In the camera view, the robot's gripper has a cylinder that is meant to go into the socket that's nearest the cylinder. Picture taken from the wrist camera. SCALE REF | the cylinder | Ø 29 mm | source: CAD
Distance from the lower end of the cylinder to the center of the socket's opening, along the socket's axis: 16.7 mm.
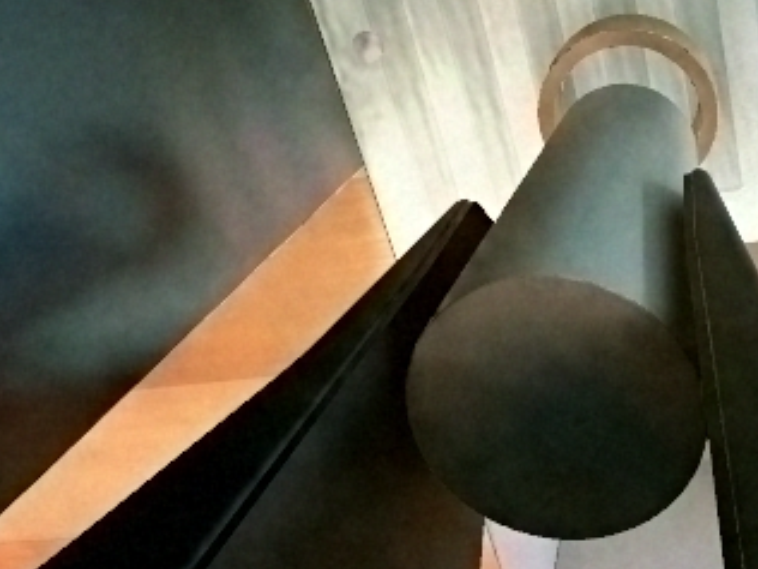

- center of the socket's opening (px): [626, 118]
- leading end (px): [624, 153]
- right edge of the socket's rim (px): [700, 128]
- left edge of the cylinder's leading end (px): [554, 142]
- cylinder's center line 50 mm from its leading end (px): [597, 251]
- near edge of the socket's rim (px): [636, 46]
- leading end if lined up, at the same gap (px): [622, 146]
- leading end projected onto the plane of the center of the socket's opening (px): [628, 124]
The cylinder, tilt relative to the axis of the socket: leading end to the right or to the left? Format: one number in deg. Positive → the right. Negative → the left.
+2.2
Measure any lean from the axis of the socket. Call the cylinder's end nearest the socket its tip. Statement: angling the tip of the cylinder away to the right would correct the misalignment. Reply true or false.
false
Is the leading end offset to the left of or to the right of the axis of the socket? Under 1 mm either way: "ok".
ok
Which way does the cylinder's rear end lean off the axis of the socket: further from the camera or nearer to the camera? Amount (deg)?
nearer, 6.4°
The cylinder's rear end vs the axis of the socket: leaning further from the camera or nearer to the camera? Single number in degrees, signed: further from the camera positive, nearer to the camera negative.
-6.4
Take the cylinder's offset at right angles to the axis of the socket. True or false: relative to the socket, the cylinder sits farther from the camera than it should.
True
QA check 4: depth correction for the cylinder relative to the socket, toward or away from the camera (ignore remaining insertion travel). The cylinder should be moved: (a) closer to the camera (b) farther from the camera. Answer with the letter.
a
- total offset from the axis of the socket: 1.5 mm
